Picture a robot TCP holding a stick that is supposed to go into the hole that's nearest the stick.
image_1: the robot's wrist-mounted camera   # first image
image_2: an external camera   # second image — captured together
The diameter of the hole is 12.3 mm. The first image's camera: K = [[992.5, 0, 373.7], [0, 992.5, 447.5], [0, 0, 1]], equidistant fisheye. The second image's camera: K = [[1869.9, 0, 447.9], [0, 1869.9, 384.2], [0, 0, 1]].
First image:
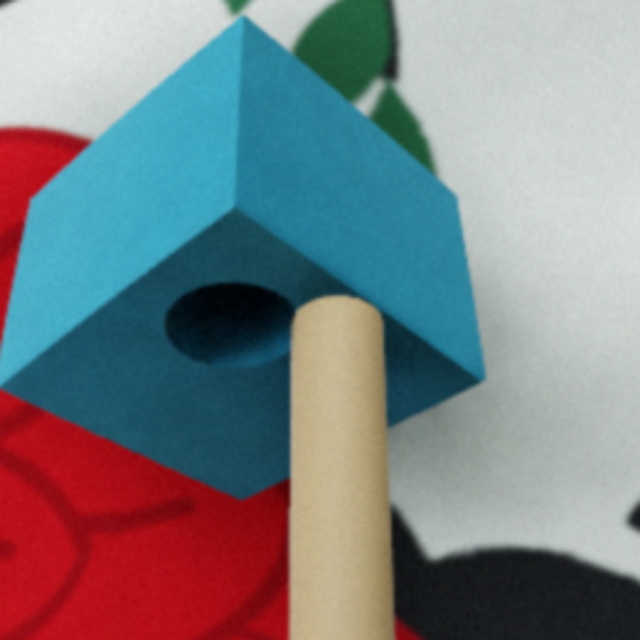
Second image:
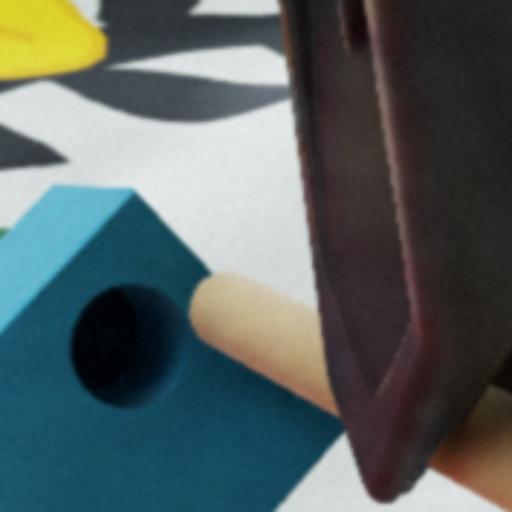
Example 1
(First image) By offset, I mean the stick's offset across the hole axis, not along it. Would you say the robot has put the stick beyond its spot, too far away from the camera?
No
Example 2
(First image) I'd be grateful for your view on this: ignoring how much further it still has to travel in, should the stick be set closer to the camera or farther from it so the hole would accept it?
farther
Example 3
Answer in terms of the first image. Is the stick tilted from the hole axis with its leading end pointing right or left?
right
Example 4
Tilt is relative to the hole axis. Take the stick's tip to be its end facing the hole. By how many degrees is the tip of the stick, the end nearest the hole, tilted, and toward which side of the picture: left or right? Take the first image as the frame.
2° to the right
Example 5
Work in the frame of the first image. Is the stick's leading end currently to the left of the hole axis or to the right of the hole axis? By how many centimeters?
right, 0.91 cm
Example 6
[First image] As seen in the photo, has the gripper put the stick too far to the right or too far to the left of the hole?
It has put it too far to the right.
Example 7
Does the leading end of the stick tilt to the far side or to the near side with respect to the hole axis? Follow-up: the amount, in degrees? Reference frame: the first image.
near side, 6 degrees
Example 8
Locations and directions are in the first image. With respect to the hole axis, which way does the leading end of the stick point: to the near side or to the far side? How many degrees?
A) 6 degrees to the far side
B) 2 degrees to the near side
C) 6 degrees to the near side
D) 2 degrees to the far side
C
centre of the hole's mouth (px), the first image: (233, 327)
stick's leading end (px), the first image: (337, 317)
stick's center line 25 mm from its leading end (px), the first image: (341, 600)
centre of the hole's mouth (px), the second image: (131, 346)
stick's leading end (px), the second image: (224, 308)
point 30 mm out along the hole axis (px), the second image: (251, 378)
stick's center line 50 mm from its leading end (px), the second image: (456, 425)
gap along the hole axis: 0.19 cm
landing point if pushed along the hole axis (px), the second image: (217, 307)
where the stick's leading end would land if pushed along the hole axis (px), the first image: (336, 300)
